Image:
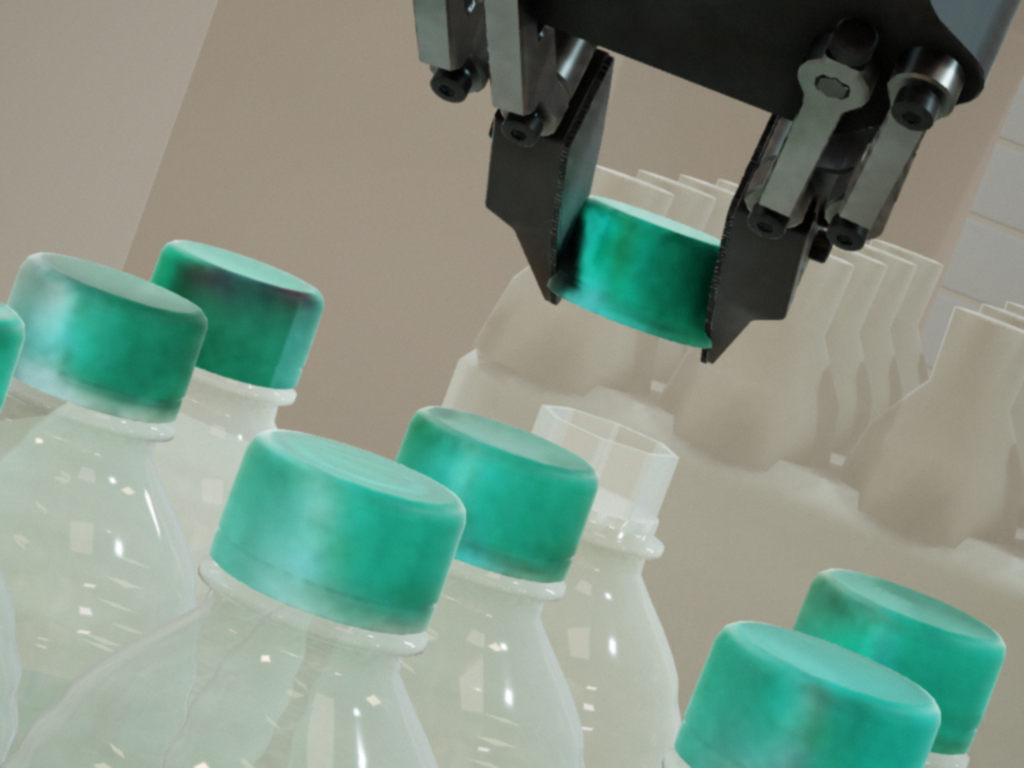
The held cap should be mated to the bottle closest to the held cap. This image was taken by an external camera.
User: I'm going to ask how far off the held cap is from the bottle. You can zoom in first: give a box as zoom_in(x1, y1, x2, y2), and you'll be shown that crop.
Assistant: zoom_in(420, 170, 790, 540)
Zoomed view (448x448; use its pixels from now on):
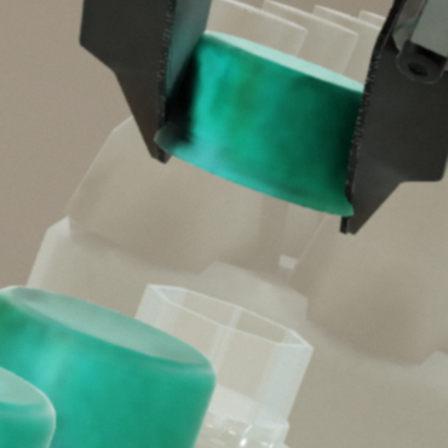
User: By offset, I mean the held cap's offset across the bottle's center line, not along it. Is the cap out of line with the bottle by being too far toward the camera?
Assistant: No
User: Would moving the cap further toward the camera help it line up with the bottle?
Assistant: Yes
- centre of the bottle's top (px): (230, 315)
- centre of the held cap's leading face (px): (253, 179)
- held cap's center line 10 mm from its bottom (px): (277, 114)
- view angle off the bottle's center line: 82°
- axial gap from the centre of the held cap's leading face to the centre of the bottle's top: 19.1 mm
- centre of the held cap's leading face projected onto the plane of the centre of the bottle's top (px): (206, 302)
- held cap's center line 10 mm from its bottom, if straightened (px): (278, 114)
